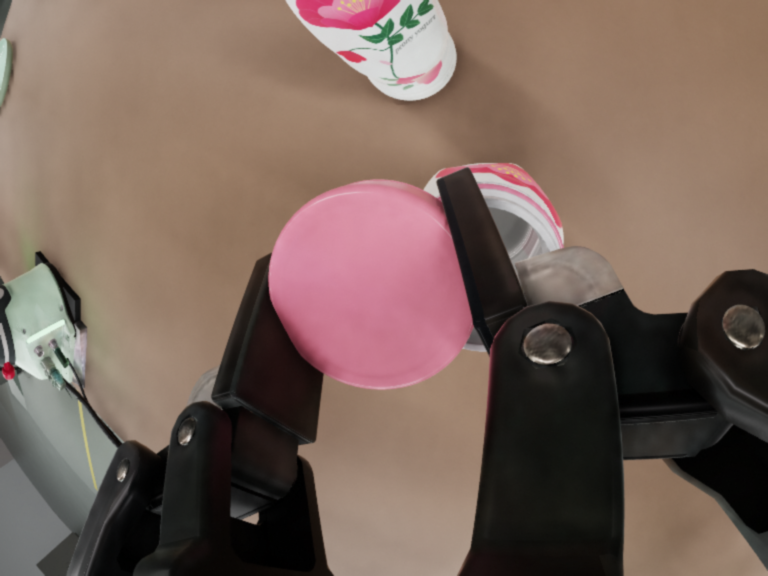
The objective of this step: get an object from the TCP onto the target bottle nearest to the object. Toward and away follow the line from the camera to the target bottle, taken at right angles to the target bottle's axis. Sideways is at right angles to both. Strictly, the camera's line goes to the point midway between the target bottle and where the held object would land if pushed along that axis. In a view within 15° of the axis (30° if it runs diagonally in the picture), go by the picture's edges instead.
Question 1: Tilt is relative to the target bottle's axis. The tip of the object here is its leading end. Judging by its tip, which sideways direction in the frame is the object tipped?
Left

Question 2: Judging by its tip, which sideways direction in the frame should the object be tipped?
Right

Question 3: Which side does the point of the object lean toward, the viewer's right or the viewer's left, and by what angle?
The viewer's left, 4.5°

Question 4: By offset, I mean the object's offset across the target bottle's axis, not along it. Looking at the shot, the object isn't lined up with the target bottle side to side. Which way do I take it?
Right

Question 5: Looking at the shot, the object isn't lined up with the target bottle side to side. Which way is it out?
Left

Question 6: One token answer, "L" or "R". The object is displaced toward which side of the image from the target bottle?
L
